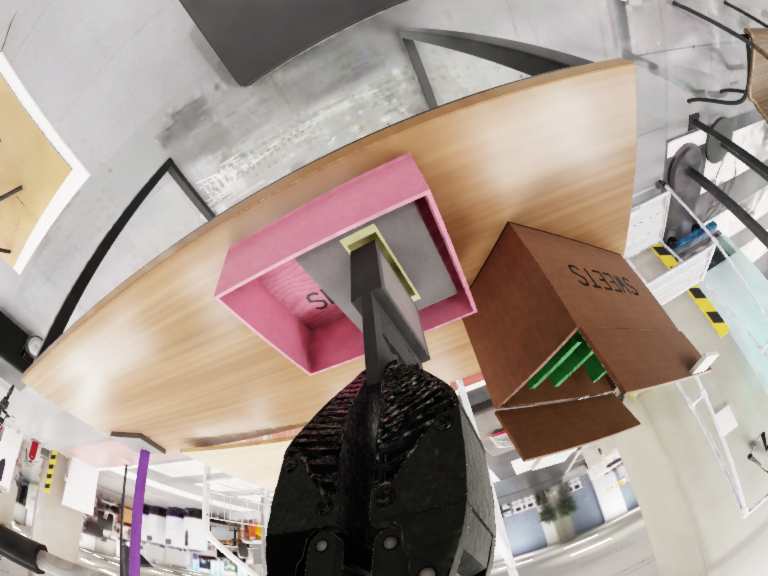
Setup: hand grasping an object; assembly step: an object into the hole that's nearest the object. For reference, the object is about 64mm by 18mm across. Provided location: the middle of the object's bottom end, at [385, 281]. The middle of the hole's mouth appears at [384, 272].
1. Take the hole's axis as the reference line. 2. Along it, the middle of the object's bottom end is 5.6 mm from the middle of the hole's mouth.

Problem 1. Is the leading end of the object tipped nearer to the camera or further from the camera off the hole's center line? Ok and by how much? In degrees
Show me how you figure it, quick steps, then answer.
Leading end at [385, 281]
50 mm back along its center line: [394, 331]
If it were straight, that would be at [398, 340]
The difference has a component of 8.5 px nearer to the camera
At about 1.04 px/mm, that's 8.5 / 1.04 = 8.2 mm
Its tail end leans asin(8.2 / 50) = 9° that way, so its leading end points further from the camera
Answer: Further, 9 degrees

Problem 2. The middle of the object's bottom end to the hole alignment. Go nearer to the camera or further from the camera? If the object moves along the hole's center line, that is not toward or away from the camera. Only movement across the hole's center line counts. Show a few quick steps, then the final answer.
Leading end at [385, 281], hole at [384, 272]
Gap along the axis ≈ 5.6 mm
Pushed straight in, it lands at [384, 275]
Its miss has a component of 3.5 px further from the camera
Scale that way ≈ 1.07 px/mm
Offset = 3.5 / 1.07 = 3.3 mm
Answer: Nearer

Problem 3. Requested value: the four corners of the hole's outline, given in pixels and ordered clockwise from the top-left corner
[346, 246], [375, 231], [415, 294], [391, 305]

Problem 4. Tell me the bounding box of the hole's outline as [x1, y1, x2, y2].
[346, 231, 415, 305]
